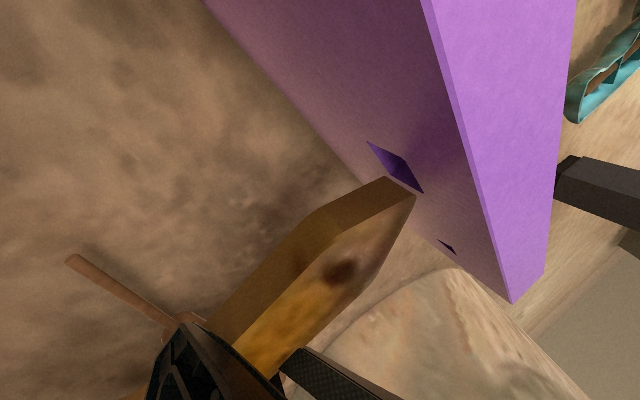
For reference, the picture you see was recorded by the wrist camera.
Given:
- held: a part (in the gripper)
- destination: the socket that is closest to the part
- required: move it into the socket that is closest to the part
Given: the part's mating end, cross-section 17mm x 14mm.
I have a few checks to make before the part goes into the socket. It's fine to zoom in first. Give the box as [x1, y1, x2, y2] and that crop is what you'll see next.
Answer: [200, 100, 490, 390]
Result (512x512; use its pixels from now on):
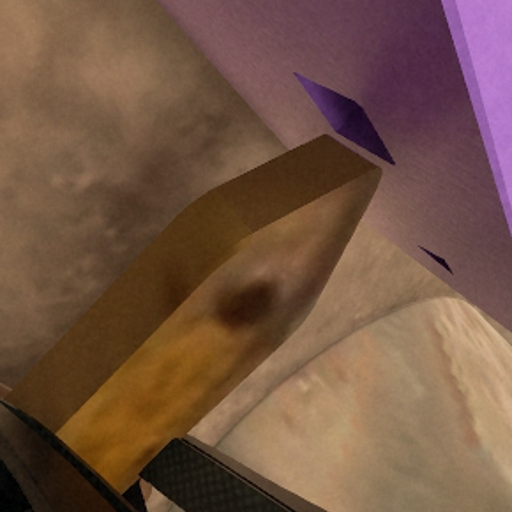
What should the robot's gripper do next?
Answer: Move the part 0.0048 m to the left and 0.0015 m nearer to the camera. Then slide it straight in.
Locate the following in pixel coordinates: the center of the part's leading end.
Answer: (356, 151)
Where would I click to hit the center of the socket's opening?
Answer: (345, 120)
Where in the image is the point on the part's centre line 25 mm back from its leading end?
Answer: (254, 256)
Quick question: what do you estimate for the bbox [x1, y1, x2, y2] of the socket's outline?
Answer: [292, 71, 398, 168]
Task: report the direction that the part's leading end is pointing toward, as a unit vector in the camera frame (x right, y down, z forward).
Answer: [0.68, -0.73, -0.08]
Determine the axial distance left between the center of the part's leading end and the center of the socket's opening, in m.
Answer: 0.0026
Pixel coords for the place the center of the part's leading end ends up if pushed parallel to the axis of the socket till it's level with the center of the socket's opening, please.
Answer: (366, 140)
